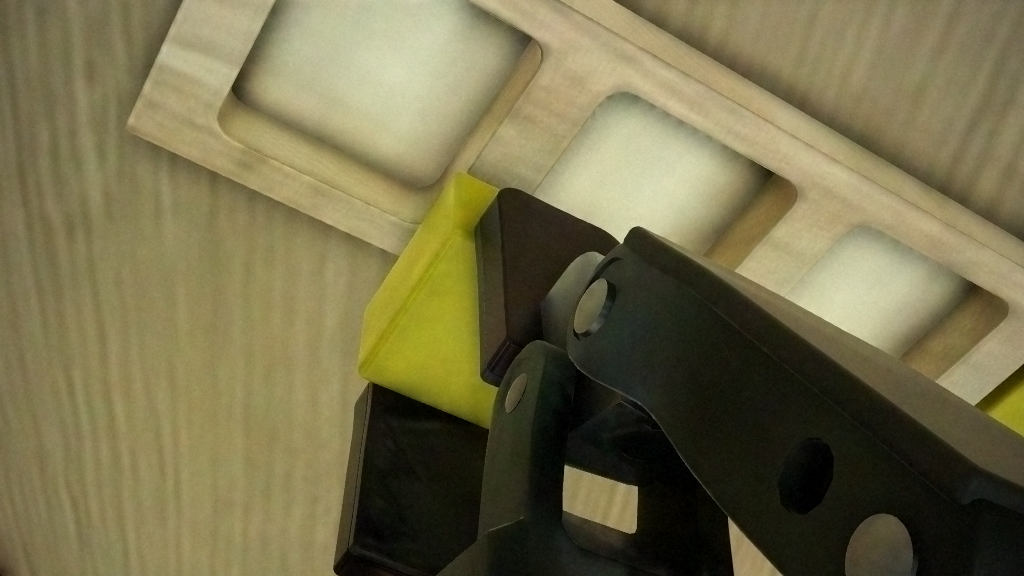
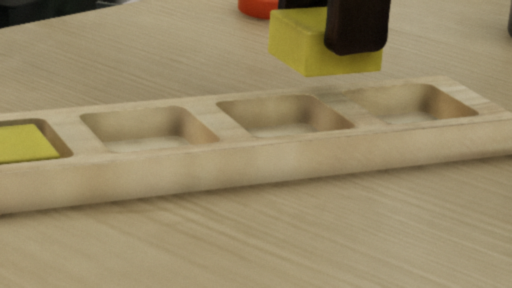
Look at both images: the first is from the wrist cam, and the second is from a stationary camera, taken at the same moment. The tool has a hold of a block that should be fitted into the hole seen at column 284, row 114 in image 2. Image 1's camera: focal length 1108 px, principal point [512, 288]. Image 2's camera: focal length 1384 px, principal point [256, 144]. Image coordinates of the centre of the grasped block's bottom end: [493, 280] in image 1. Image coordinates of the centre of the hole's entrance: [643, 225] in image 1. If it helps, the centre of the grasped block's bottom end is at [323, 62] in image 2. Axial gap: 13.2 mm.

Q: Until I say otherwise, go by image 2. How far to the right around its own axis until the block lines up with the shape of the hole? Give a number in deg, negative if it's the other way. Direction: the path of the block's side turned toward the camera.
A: -0.8
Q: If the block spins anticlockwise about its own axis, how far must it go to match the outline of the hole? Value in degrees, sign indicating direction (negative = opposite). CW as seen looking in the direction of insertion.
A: -0.8
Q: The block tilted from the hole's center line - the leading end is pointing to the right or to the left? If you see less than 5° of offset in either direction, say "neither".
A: neither
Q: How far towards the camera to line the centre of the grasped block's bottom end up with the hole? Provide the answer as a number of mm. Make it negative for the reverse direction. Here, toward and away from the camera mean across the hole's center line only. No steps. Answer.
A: +22.6
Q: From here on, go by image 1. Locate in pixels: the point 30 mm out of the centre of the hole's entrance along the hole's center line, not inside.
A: [667, 340]
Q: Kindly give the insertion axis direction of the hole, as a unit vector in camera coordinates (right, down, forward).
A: [-0.03, -0.61, 0.79]
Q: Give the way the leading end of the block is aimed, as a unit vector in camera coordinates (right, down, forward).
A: [-0.02, -0.61, 0.79]
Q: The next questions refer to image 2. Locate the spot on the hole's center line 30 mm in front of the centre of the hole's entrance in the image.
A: [289, 32]
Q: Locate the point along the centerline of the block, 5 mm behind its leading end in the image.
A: [324, 49]
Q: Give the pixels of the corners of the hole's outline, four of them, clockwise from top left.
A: [211, 101], [310, 92], [359, 127], [256, 138]
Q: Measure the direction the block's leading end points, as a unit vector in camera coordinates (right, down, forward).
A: [-0.06, 0.94, 0.34]
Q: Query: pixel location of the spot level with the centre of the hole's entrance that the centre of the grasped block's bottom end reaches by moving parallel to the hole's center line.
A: [321, 96]
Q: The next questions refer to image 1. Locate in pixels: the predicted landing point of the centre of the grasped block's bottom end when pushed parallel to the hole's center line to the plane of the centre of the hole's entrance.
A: [492, 233]
